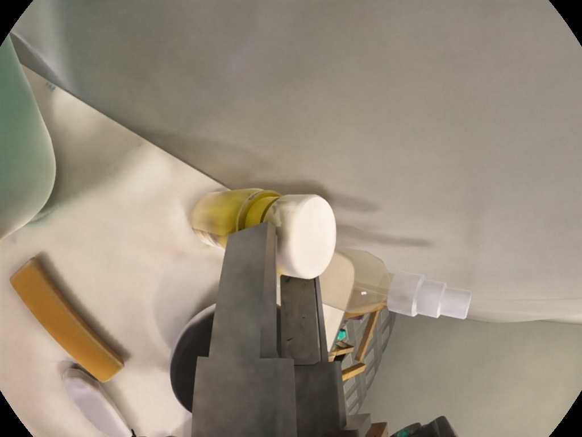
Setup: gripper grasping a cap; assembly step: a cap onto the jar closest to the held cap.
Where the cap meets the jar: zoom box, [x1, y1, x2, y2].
[220, 160, 370, 310]
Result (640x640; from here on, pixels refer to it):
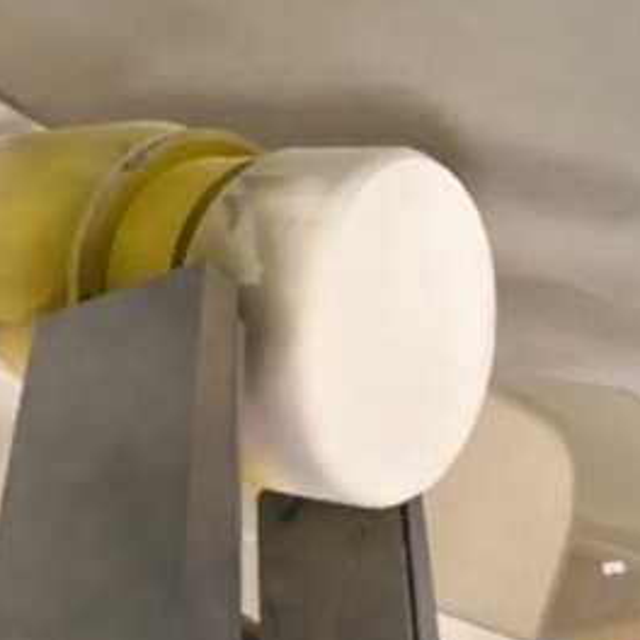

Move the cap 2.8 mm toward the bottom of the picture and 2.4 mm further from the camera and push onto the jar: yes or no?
No. That move goes the wrong way. Swing the cap's back end 3° toward the bottom of the picture and 9° nearer to the camera, pivoting on its leading end. Shift the cap 2.8 mm toward the top of the picture and 2.4 mm further from the camera. Then push it straight on.
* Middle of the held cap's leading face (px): x=289, y=319
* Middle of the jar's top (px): x=275, y=288
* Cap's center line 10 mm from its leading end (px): x=379, y=326
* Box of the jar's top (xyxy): [167, 156, 366, 418]
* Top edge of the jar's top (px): x=293, y=158
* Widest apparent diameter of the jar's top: 263 px
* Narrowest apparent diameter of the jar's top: 197 px
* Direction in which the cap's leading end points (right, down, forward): [-0.79, -0.02, 0.62]
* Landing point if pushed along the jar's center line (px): x=253, y=313
